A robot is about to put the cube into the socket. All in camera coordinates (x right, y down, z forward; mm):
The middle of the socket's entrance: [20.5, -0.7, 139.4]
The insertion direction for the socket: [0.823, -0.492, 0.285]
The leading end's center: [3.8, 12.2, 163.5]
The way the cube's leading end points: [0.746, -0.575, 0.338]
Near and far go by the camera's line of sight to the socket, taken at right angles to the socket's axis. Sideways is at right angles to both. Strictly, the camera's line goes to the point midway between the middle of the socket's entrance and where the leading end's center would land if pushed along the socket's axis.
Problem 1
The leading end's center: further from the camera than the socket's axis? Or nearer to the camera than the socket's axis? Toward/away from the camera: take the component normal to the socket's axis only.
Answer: further
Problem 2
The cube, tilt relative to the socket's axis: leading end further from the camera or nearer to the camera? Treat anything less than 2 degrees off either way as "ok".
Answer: further
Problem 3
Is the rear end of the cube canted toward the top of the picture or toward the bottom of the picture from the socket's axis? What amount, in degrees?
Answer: 7 degrees down
